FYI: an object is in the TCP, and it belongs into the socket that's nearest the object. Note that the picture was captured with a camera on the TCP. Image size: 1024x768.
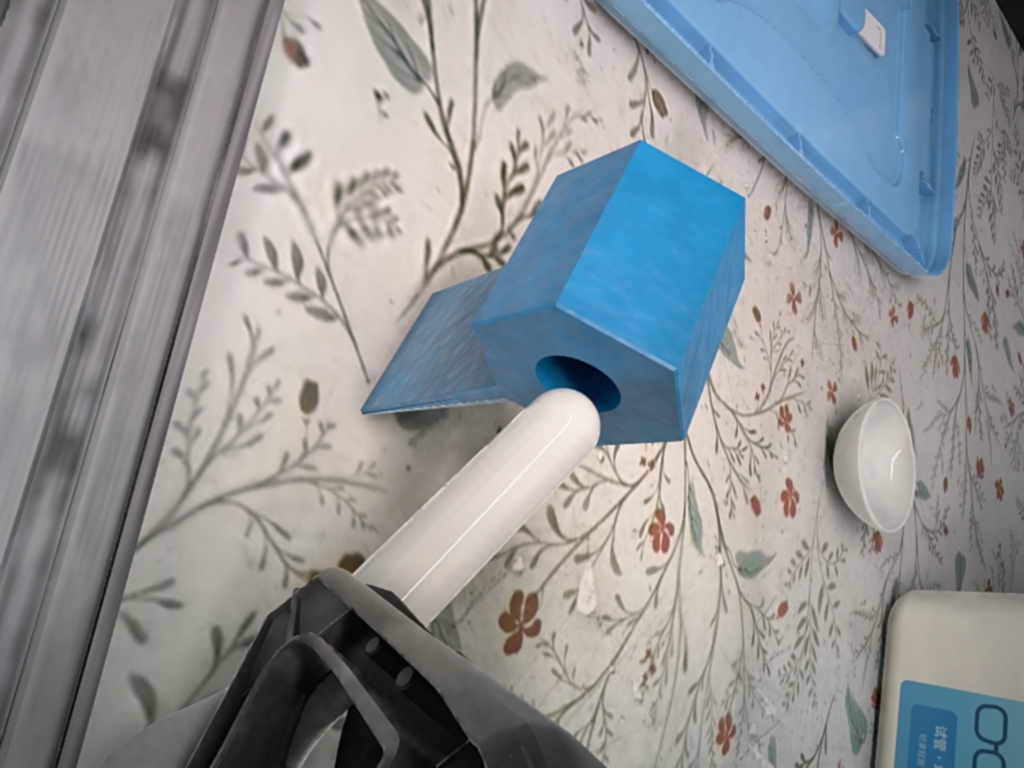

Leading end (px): (588, 400)
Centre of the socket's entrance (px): (577, 384)
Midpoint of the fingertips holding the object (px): (362, 640)
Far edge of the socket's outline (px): (568, 404)
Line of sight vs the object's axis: 74 degrees
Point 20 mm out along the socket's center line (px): (535, 474)
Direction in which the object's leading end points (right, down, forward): [0.70, -0.68, 0.22]
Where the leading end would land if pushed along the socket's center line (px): (601, 371)
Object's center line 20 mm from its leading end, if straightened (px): (543, 498)
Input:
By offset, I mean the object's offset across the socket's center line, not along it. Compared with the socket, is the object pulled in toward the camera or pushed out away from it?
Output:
Pulled in
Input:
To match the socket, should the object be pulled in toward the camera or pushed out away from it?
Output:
Pushed out
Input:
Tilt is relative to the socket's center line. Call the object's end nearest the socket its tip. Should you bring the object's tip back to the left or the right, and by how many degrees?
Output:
The left, 19°
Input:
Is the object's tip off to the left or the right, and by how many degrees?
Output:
The right, 19°
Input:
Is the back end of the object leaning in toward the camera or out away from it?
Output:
away
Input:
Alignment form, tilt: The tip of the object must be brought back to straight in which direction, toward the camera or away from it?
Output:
The tip must be brought back 12° away from the camera.
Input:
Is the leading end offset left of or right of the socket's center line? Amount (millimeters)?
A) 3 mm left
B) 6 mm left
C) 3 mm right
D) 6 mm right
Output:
C
